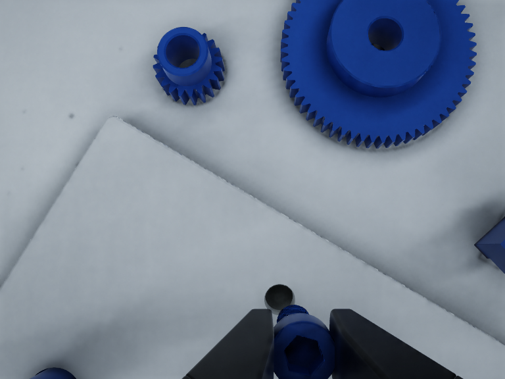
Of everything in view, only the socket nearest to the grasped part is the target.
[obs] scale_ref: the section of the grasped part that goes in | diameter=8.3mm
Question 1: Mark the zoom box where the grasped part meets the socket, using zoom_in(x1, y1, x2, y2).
zoom_in(210, 250, 330, 370)
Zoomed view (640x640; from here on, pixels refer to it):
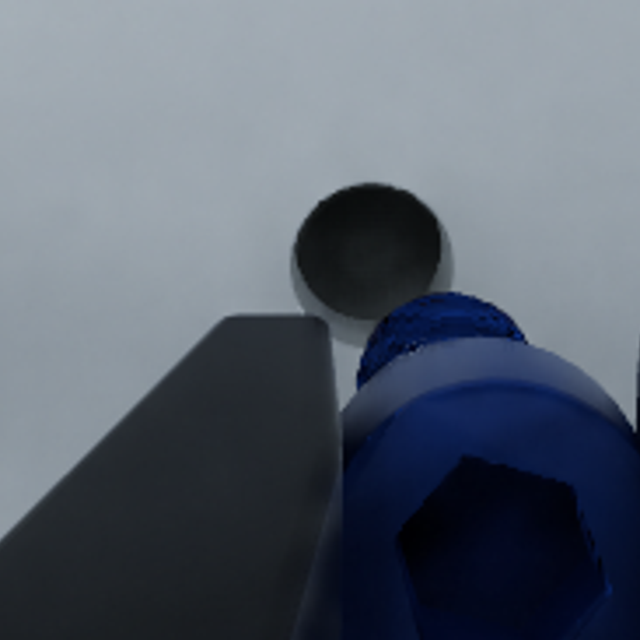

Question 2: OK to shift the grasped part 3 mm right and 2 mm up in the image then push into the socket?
Not yet. That move goes the wrong way. Tilt the grasped part's back end 5° up in the image, pivoting on its leading end. Shift the grasped part 3 mm left and 2 mm up in the image. Then push it straight in.
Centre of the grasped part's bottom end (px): (446, 380)
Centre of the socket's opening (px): (371, 265)
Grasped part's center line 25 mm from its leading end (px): (492, 533)
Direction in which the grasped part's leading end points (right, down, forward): [0.01, 0.02, 1.00]
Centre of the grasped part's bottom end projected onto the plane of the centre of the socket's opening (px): (423, 310)
